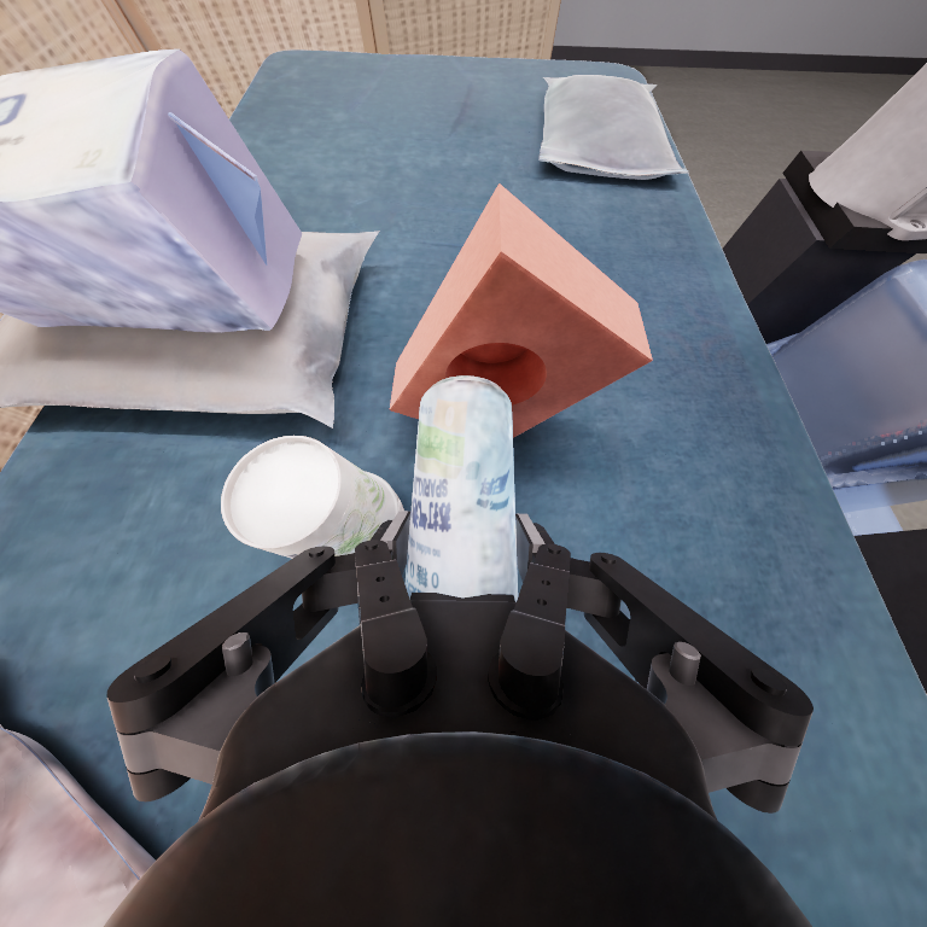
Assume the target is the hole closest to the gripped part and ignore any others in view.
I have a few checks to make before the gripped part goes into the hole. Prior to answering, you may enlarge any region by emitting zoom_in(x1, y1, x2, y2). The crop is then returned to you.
zoom_in(230, 250, 680, 700)
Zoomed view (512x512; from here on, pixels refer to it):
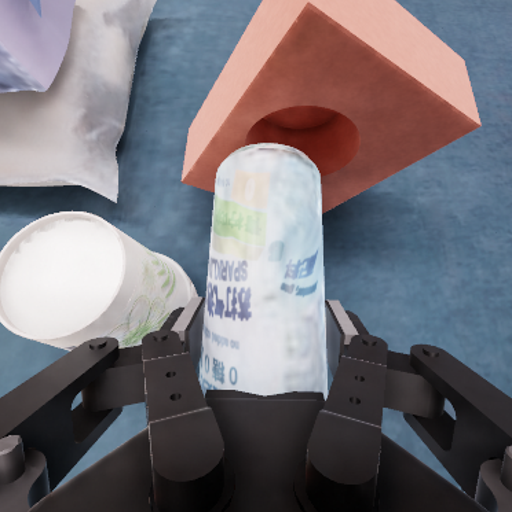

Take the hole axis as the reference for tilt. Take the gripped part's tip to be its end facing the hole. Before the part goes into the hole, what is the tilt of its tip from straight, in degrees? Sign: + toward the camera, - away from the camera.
+2°

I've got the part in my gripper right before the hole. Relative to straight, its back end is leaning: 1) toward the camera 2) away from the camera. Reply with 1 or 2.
2

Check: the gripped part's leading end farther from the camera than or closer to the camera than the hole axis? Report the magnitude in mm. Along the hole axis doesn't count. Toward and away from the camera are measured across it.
9.9 mm farther

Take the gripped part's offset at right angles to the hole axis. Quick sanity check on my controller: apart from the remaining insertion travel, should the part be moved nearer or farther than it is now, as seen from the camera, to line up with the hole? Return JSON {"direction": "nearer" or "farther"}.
{"direction": "nearer"}

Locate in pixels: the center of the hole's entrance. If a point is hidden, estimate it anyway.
(301, 148)

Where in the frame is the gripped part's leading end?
(268, 169)

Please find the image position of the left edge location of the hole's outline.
(245, 148)

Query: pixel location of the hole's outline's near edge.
(305, 105)

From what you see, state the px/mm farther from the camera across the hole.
1.2

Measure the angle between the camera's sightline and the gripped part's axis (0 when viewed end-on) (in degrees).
58

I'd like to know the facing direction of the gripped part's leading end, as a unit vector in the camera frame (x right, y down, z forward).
[0.03, -0.95, 0.32]

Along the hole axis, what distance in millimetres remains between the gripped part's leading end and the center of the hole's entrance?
6.1 mm

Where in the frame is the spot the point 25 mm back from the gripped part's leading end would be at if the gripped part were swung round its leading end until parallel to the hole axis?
(267, 211)

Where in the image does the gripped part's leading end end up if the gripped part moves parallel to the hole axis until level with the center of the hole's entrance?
(268, 160)

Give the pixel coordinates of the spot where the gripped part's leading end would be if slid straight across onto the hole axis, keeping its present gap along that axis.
(301, 158)
